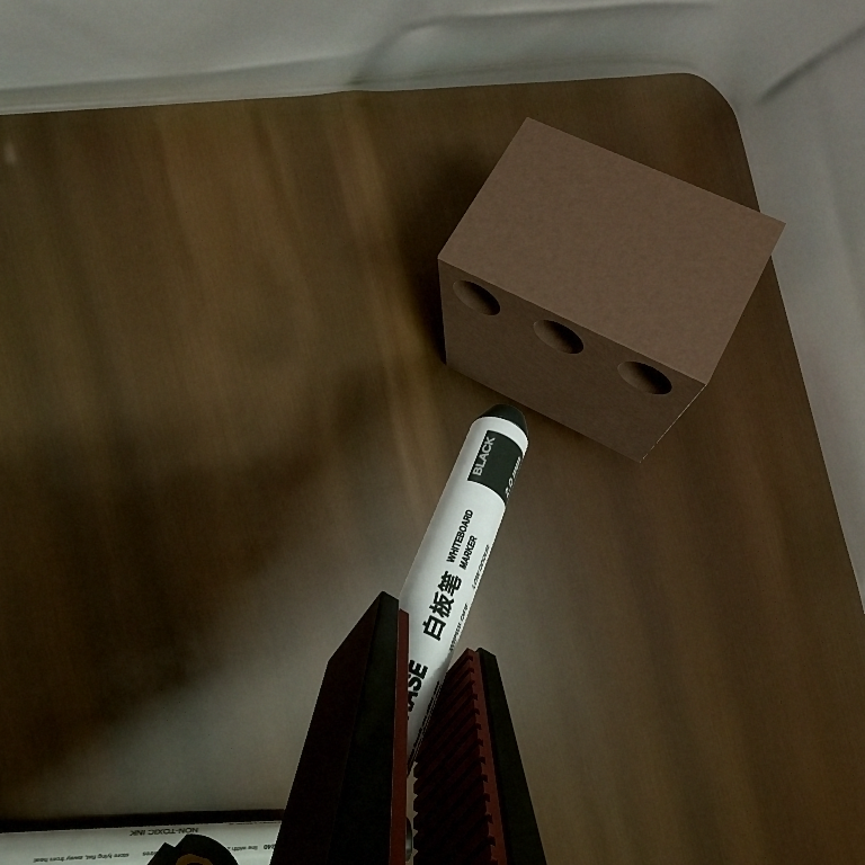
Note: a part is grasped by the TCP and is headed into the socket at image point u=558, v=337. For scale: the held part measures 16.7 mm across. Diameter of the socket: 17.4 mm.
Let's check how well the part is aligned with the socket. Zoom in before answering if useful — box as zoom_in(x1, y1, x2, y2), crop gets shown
zoom_in(310, 230, 790, 710)
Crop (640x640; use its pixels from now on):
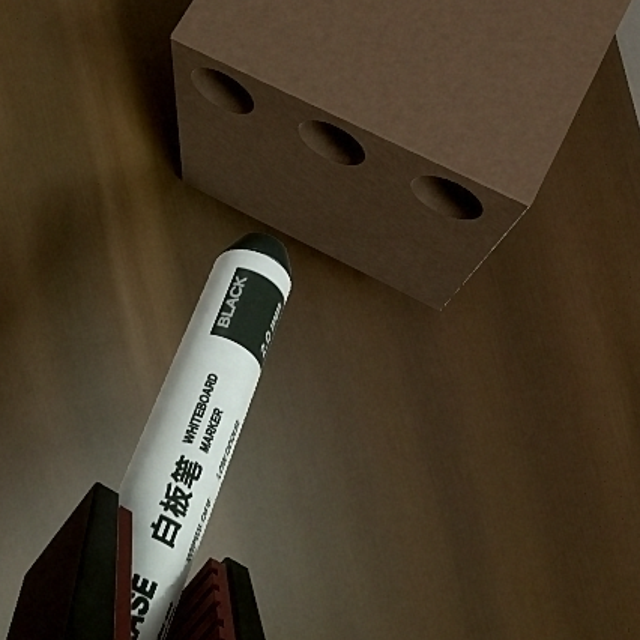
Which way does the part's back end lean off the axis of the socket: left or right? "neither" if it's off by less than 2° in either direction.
right
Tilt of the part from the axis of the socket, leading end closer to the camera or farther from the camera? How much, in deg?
19° farther
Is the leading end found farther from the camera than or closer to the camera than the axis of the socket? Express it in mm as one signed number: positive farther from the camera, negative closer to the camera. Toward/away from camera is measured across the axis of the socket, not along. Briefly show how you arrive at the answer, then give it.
Leading end at (263, 247), socket at (331, 143)
Gap along the axis ≈ 35.3 mm
Pushed straight in, it lands at (337, 116)
Its miss has a component of 26.3 px closer to the camera
Scale that way ≈ 2.0 px/mm
Offset = 26.3 / 2.0 = 13.2 mm
Final answer: -13.2
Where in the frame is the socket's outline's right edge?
(363, 160)
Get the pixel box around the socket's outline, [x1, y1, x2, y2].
[298, 120, 365, 165]
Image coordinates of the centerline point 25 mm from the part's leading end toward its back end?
(227, 340)
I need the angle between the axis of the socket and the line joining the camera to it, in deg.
64
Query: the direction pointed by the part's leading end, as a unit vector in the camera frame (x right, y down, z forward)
[0.35, -0.75, 0.56]
